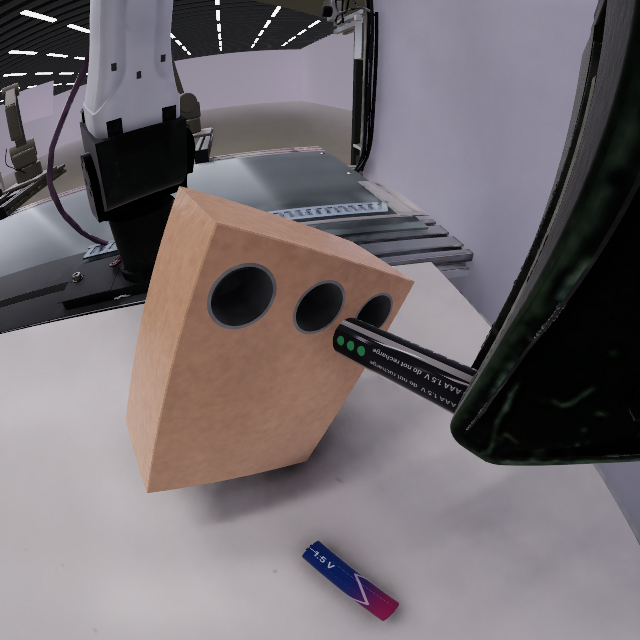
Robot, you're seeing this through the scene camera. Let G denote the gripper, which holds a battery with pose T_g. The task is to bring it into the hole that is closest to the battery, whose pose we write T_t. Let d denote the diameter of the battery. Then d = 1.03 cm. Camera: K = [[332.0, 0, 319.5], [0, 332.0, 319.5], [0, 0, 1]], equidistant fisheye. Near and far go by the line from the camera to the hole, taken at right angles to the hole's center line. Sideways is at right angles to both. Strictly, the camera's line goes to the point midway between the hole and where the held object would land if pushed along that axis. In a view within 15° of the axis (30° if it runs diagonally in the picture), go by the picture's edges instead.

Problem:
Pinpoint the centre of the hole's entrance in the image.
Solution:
(320, 308)

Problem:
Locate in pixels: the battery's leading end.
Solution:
(345, 335)

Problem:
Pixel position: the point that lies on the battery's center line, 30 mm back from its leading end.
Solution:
(443, 381)

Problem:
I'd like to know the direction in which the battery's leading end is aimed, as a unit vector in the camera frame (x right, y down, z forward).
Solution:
[-0.64, -0.30, 0.71]

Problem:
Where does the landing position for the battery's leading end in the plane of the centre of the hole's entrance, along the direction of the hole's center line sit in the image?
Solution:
(318, 310)
